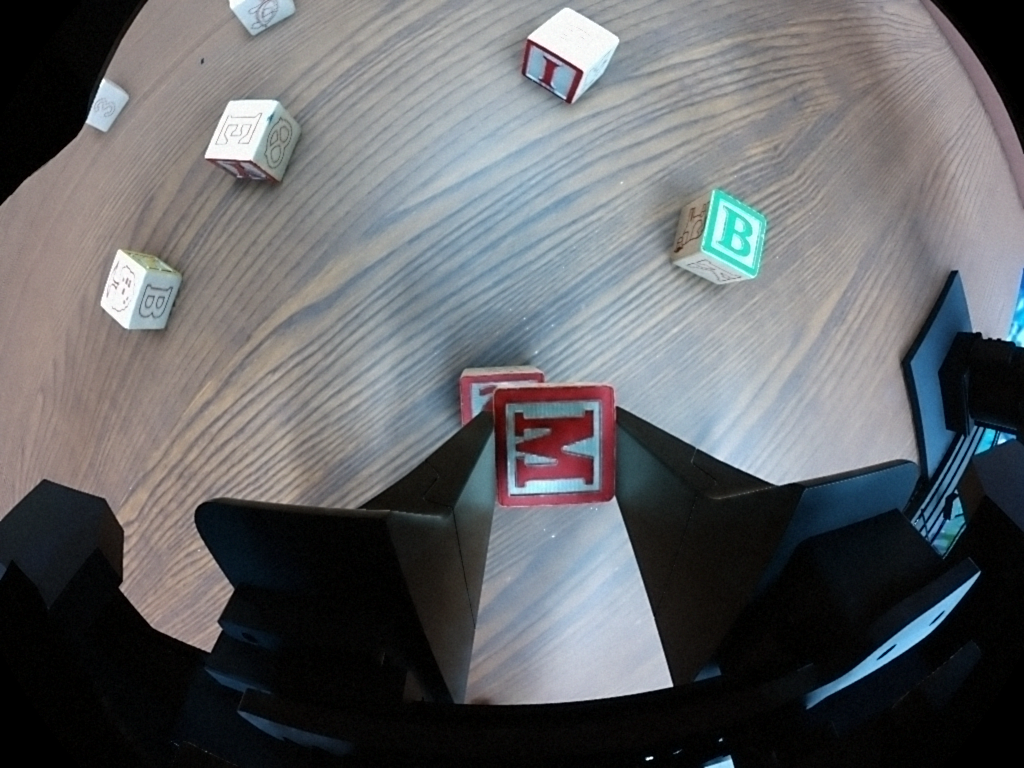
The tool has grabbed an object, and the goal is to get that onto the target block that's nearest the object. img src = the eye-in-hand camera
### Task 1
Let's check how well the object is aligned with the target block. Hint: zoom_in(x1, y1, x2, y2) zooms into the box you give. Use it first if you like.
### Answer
zoom_in(430, 270, 680, 520)
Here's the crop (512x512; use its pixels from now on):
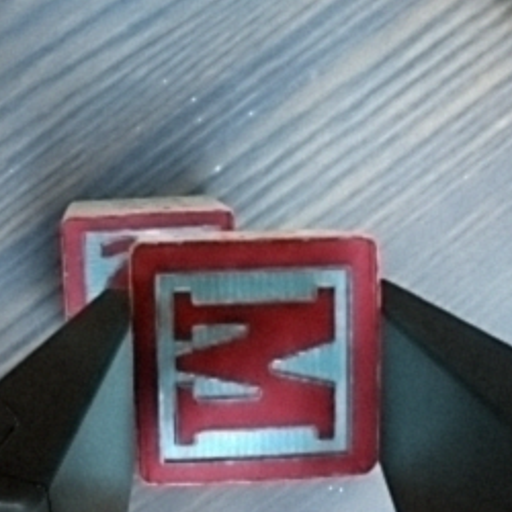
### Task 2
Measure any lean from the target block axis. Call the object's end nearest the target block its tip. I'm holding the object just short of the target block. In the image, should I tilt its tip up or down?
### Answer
Up
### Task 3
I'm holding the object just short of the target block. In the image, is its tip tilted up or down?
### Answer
Down
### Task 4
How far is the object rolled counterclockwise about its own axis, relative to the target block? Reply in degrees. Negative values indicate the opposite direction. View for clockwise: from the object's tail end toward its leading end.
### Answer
-0.9
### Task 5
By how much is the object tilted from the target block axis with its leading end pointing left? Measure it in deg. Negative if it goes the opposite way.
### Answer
-4.4
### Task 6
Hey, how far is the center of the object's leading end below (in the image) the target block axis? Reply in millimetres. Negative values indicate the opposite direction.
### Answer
1.7
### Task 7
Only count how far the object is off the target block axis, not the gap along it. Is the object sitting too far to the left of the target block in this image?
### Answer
No
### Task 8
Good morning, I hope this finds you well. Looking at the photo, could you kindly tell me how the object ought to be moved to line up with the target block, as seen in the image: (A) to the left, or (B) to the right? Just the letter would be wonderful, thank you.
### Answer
A
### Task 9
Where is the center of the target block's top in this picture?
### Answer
x=152, y=298
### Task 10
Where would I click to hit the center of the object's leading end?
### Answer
x=237, y=328
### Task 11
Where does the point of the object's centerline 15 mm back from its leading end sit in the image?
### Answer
x=246, y=343
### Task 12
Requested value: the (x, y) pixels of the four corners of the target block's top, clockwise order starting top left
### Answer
x=59, y=215, x=236, y=206, x=241, y=376, x=70, y=386
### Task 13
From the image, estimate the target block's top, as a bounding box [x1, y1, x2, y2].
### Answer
[59, 206, 241, 386]
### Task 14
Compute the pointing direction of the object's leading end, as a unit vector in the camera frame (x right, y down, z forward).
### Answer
[0.00, -0.03, 1.00]
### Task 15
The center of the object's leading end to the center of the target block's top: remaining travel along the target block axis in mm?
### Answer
Can't tell exactly when looking along the axis: probably 12 to 27 mm. A look from the side would help.
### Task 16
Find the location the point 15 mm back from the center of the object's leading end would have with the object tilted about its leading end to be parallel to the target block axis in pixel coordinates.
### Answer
x=255, y=353
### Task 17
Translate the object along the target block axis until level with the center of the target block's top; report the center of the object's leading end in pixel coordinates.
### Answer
x=223, y=306
